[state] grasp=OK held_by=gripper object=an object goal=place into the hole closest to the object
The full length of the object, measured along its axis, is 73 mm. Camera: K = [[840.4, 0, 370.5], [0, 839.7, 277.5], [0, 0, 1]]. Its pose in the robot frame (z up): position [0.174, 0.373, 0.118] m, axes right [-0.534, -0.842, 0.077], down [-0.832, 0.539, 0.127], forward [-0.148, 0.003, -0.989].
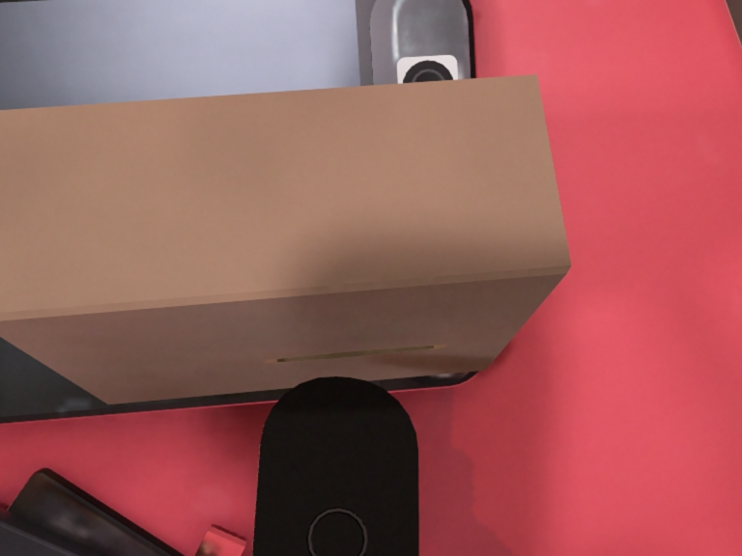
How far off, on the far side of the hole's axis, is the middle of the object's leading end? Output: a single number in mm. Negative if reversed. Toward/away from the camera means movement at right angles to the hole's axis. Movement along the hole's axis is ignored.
-3.9

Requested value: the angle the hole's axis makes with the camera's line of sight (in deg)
78

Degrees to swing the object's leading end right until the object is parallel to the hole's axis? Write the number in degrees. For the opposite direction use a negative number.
-7

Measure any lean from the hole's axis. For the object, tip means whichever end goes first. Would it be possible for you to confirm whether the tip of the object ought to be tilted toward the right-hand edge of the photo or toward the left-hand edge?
It ought to be tilted toward the left-hand edge.

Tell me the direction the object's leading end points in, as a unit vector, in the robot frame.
[0.69, -0.51, -0.51]

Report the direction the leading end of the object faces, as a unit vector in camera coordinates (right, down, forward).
[0.02, -0.92, 0.40]

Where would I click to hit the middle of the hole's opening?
[356, 353]

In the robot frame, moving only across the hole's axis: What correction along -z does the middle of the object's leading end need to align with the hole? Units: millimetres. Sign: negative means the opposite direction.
3.5

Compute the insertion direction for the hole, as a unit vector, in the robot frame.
[0.80, -0.43, -0.42]

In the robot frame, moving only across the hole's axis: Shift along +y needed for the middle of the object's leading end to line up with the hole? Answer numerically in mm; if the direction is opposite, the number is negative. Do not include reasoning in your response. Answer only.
-1.0

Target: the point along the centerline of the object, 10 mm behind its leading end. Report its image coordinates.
[339, 466]

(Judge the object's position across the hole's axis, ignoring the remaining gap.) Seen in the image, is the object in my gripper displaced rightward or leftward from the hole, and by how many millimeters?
Leftward, 1.9 mm

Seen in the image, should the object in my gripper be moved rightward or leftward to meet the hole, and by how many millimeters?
Rightward, 1.9 mm

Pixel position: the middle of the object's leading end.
[342, 378]

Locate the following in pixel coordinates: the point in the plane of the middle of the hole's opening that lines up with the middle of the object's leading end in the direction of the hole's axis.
[339, 348]

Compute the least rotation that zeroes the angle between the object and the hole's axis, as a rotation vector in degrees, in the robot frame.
[0, -7, 6]

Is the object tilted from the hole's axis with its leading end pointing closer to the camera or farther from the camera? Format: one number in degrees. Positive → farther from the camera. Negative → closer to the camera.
6

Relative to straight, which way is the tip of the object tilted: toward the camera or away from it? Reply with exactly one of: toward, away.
away
